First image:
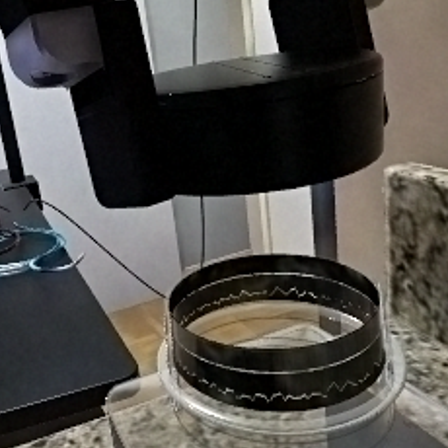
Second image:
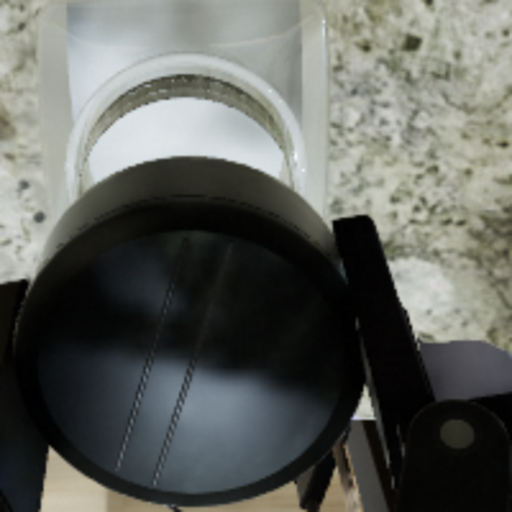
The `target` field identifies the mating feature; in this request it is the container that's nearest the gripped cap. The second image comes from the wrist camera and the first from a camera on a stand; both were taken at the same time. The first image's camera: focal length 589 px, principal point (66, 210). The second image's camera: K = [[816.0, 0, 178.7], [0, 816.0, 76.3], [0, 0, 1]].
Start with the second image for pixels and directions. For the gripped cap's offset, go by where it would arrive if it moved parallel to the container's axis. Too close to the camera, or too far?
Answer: Too far.
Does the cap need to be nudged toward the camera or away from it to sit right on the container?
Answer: Toward it
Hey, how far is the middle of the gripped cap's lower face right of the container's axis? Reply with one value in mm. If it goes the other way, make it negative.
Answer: 0.7
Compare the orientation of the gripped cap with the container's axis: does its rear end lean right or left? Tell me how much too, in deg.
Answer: left, 1°
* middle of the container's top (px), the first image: (267, 294)
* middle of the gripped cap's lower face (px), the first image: (244, 157)
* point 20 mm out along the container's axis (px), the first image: (260, 214)
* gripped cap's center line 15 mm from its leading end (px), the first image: (238, 90)
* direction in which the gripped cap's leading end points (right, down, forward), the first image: [0.17, 0.94, 0.29]
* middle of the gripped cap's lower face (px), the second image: (191, 298)
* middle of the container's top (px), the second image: (186, 200)
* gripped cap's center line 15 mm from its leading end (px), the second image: (190, 351)
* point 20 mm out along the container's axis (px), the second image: (186, 246)
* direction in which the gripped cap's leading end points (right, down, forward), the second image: [0.02, -0.29, 0.96]
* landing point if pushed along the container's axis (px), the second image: (189, 215)
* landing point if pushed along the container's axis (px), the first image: (256, 289)
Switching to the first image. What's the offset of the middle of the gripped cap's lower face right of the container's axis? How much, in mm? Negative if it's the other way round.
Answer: -2.4
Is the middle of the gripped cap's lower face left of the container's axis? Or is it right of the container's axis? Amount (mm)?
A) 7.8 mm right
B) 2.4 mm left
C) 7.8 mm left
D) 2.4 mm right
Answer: B
